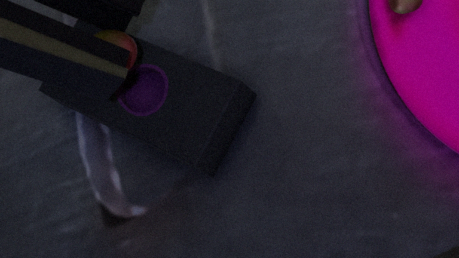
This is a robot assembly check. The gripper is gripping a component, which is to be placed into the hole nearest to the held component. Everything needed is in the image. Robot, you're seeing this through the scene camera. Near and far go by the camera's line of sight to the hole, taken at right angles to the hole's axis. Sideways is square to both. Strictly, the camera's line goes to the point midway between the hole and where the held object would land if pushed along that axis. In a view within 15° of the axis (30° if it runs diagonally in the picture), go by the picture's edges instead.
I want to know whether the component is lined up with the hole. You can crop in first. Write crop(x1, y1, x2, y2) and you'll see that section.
crop(70, 20, 200, 150)
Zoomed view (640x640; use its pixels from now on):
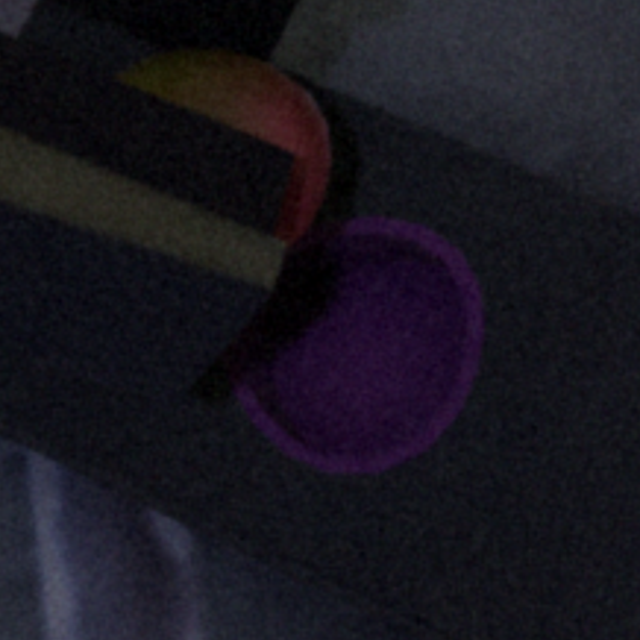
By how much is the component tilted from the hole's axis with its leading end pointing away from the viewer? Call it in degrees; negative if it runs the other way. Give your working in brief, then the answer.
Leading end at (217, 172)
10 mm back along its center line: (168, 119)
If it were straight, that would be at (149, 120)
The difference has a component of 13.4 px toward the viewer
At about 10.29 px/mm, that's 13.4 / 10.29 = 1.3 mm
Its tail end leans asin(1.3 / 10) = 7° that way, so its leading end points away from the viewer
Final answer: 7
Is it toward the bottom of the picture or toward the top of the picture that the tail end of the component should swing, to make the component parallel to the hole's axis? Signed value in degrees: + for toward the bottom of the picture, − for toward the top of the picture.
5
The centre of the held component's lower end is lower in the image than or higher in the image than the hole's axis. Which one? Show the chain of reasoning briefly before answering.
Leading end at (217, 172), hole at (348, 344)
Gap along the axis ≈ 22.2 mm
Pushed straight in, it lands at (357, 278)
Its miss has a component of 58.2 px toward the top of the picture
Scale that way ≈ 12.43 px/mm
Offset = 58.2 / 12.43 = 4.7 mm
Final answer: Higher
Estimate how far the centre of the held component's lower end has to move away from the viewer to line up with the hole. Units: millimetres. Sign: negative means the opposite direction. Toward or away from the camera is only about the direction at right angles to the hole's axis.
-3.2
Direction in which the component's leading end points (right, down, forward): [0.26, 0.33, 0.91]
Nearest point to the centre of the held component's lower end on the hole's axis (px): (207, 240)
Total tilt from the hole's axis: 9°
